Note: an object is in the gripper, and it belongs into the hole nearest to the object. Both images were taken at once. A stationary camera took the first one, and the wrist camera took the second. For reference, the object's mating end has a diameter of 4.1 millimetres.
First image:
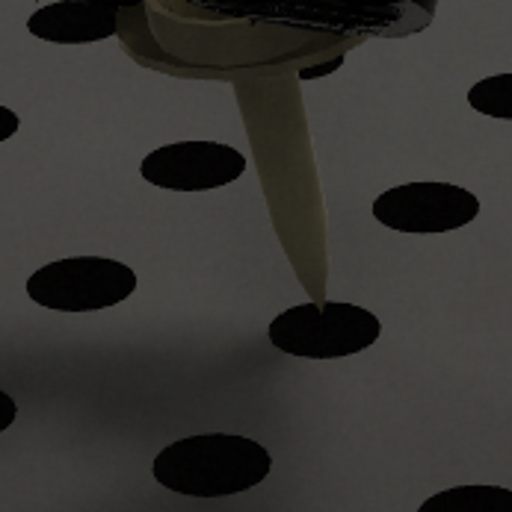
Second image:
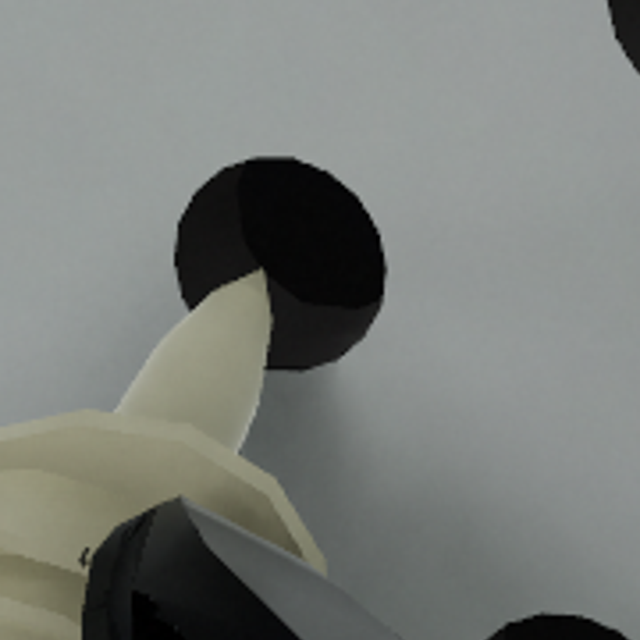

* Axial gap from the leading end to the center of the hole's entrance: 1 mm

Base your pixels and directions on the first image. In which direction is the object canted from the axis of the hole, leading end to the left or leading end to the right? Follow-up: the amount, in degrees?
Right, 8.8°

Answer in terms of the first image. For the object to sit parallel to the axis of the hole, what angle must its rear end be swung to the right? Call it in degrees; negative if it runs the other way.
8.8
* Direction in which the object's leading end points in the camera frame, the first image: [0.15, 0.75, 0.64]
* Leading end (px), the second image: (263, 268)
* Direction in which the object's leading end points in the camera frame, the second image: [0.30, -0.27, 0.92]
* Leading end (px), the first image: (322, 314)
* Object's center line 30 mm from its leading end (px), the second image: (77, 620)

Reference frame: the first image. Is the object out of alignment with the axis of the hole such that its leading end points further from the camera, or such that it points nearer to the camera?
Further

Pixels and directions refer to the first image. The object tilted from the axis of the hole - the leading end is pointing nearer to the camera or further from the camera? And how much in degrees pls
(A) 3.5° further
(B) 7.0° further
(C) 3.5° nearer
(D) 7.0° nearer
B

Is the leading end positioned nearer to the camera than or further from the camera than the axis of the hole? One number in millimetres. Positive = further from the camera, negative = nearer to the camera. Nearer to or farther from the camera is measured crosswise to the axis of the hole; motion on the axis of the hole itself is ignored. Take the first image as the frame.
0
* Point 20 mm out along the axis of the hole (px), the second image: (153, 388)
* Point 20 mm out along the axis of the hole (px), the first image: (315, 135)
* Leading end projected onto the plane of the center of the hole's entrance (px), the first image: (323, 327)
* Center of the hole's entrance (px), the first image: (324, 329)
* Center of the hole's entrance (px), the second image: (278, 264)
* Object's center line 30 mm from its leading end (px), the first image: (256, 45)
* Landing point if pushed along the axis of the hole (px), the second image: (271, 260)
